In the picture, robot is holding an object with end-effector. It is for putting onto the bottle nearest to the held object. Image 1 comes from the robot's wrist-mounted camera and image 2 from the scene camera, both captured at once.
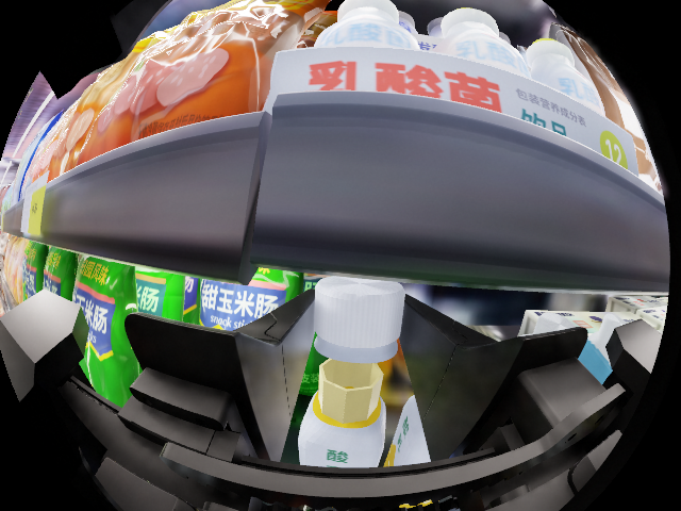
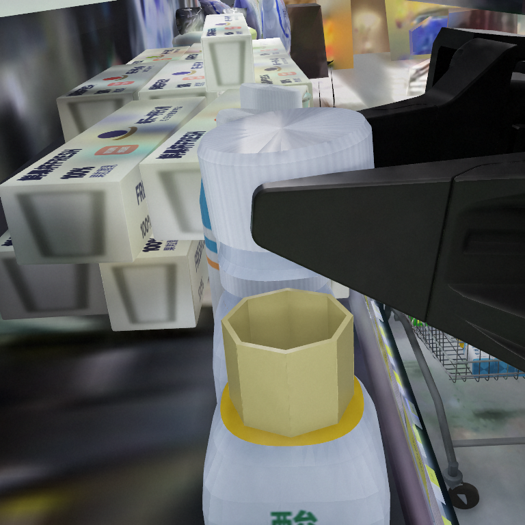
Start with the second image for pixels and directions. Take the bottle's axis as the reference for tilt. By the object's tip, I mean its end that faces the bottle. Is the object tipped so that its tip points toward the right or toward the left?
Its tip points toward the right.

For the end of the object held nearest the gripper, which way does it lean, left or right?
left

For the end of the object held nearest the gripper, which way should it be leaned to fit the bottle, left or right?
right

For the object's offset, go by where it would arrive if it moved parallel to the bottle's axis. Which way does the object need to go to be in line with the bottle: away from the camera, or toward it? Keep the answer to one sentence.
It needs to go toward the camera.

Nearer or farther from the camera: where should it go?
nearer

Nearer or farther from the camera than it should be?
farther

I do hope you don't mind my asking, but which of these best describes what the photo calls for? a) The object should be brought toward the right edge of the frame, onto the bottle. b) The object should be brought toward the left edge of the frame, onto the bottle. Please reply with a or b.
b
